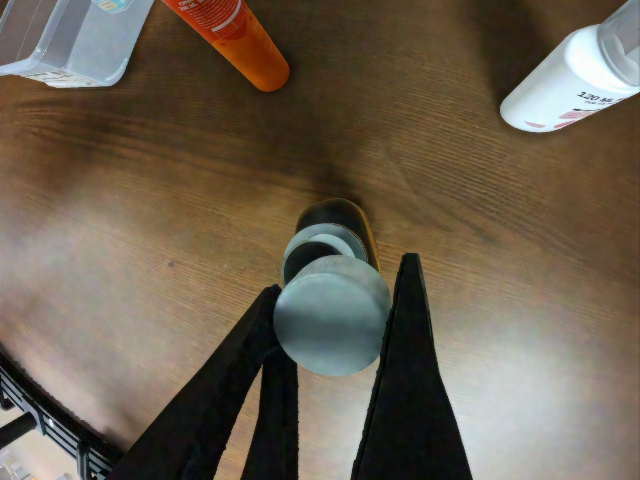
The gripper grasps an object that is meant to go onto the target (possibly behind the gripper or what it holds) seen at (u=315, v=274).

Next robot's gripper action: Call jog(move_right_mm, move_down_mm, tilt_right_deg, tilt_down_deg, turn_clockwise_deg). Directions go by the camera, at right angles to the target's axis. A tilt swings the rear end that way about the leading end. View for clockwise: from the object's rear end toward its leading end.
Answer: jog(-8.0, -7.8, 3, -7, 0)
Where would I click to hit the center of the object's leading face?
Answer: (339, 304)
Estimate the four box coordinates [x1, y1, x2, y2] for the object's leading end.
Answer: [290, 254, 391, 349]
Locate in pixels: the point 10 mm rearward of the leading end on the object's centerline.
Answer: (332, 318)
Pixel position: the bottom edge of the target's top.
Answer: (315, 309)
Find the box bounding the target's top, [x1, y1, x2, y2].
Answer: [280, 238, 351, 309]
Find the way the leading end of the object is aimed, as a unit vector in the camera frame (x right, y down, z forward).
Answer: [0.24, -0.19, 0.95]
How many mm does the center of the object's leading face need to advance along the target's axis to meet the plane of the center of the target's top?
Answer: 4 mm
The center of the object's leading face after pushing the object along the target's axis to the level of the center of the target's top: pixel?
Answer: (341, 300)
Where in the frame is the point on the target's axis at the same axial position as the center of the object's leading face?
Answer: (312, 277)
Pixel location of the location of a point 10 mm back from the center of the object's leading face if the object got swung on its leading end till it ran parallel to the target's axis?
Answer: (335, 314)
